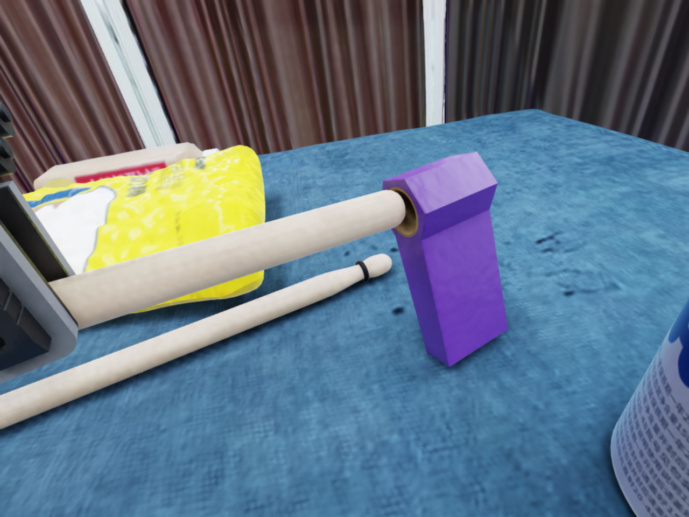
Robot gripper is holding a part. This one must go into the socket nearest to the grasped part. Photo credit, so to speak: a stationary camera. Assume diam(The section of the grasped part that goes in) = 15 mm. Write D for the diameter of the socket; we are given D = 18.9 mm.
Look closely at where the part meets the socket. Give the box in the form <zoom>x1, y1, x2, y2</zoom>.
<zoom>260, 110, 430, 280</zoom>
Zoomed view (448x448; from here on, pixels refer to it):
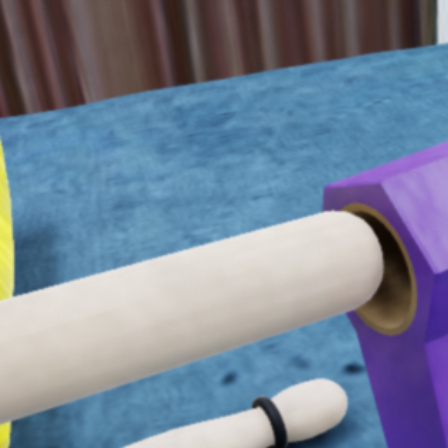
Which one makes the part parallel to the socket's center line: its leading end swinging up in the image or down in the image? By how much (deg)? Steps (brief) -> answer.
Leading end at (366, 253)
30 mm back along its center line: (190, 305)
If it were straight, that would be at (192, 323)
The difference has a component of 17.3 px up in the image
At about 7.28 px/mm, that's 17.3 / 7.28 = 2.4 mm
Its back end leans asin(2.4 / 30) = 5° that way, so its leading end points down in the image
Answer: Up, 5 degrees
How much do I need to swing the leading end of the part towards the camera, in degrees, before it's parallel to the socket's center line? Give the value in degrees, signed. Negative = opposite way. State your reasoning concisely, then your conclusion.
If it were straight, the part would be seen about 58° from end-on
It's seen about 56° from end-on
Its back end leans 58 - 56 = 2° closer to the camera, so its leading end points farther from the camera
Answer: 2
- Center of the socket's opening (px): (371, 270)
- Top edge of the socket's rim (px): (348, 212)
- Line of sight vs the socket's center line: 58 degrees
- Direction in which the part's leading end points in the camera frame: [0.87, -0.30, 0.40]
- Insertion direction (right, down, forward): [0.86, -0.38, 0.35]
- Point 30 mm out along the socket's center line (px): (203, 340)
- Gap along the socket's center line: 1.7 mm
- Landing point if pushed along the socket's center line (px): (375, 249)
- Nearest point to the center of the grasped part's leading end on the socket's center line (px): (362, 274)
